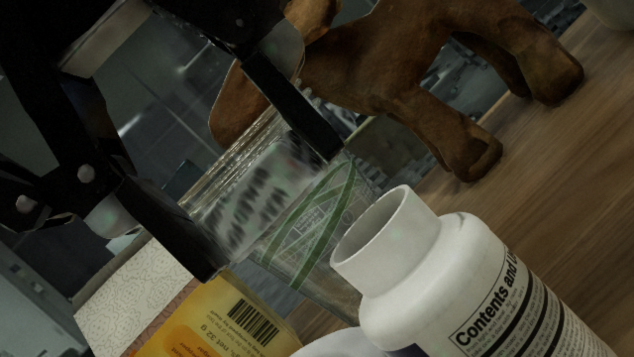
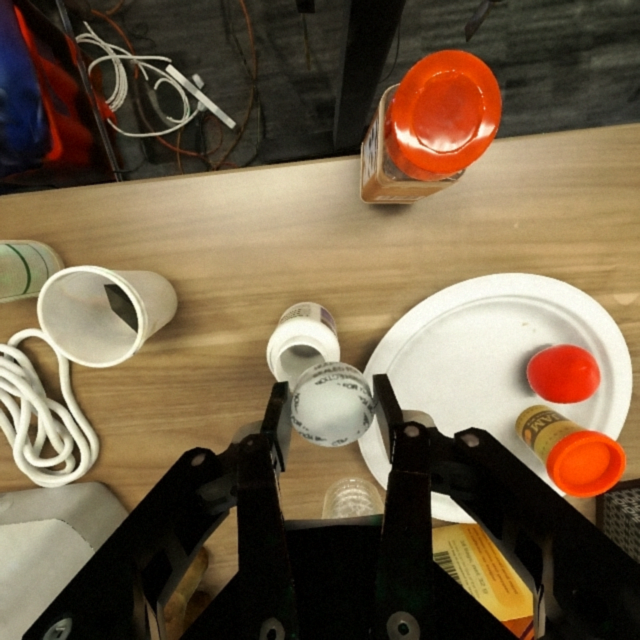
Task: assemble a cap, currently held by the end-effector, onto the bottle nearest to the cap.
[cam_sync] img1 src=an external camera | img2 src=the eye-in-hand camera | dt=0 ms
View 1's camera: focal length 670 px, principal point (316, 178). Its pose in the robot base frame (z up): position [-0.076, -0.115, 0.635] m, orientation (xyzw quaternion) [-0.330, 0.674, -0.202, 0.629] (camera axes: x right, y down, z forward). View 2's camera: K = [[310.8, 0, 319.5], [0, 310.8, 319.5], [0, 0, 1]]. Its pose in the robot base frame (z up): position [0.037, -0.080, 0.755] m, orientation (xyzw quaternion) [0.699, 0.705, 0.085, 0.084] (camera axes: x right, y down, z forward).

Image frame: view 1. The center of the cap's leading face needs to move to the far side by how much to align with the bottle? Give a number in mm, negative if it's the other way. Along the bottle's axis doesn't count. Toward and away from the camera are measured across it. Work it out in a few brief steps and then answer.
View 1: leading end at (283, 216), bottle at (368, 224)
View 2: leading end at (331, 394), bottle at (301, 368)
Let g be the gap along the axis, d the offset away from view 1's camera, and s the offset downward in view 1
s ≈ 15.0 mm
In view 1 it looks 19.0 mm out along the axis: 0.97 g + 0.23 d - 0.01 s = 19.0
In view 2 it looks 10.6 mm out along the axis: 0.39 g + 0.87 d - 0.3 s = 10.6
Solving: g = 17.5 mm, d = 9.5 mm
Answer: -9.5

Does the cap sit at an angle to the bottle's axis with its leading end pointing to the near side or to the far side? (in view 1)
Near side

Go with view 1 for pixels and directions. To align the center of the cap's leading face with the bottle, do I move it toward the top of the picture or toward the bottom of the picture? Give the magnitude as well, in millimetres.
Up, 15.0 mm
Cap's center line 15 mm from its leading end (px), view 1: (246, 180)
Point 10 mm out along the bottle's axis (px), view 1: (342, 200)
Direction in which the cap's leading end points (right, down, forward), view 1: [0.71, 0.70, 0.03]
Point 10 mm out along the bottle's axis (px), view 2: (300, 375)
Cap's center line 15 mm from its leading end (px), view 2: (332, 411)
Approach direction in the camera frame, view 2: [0.00, -0.24, 0.97]
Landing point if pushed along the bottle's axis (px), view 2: (330, 379)
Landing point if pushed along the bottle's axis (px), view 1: (326, 257)

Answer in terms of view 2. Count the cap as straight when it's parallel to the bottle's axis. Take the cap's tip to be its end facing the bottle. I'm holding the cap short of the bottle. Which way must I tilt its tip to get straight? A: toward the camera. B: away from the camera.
B

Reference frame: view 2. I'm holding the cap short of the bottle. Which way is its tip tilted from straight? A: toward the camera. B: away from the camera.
A
